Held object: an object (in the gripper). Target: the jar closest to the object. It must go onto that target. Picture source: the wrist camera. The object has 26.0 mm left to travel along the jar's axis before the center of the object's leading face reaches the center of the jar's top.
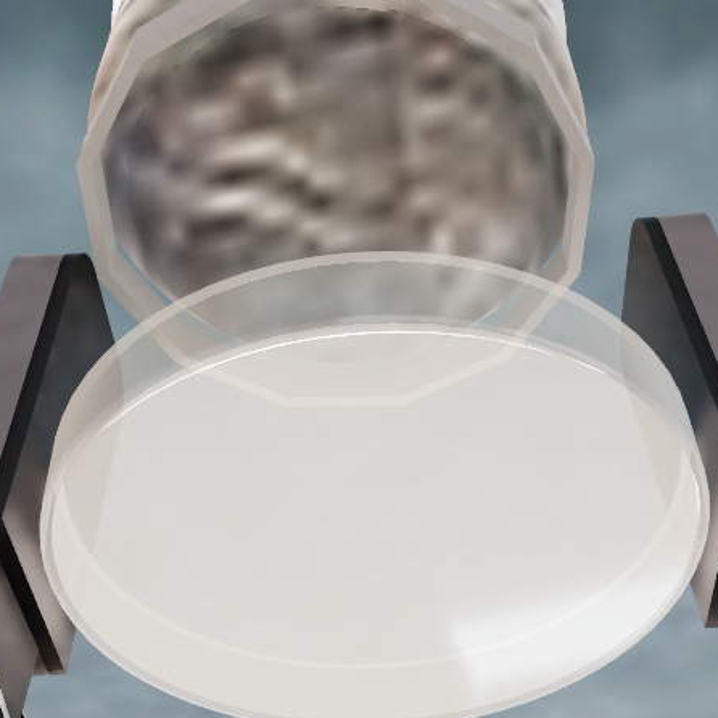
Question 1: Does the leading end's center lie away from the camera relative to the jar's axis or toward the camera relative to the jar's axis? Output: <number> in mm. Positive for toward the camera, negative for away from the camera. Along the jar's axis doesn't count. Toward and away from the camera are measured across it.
-13.4

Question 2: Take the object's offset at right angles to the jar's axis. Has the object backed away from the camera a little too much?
Yes

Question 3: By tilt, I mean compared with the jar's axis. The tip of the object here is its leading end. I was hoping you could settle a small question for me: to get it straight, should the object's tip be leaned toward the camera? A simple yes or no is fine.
No

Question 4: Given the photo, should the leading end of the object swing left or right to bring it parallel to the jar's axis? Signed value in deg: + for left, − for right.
-1.3

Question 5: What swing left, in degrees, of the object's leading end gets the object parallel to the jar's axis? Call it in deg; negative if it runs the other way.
-1.3
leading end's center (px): [377, 497]
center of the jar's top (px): [339, 220]
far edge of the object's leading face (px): [375, 668]
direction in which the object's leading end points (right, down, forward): [-0.06, -0.71, 0.70]
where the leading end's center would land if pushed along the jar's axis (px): [373, 323]
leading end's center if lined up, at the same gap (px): [338, 390]
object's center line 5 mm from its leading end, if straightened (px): [378, 538]
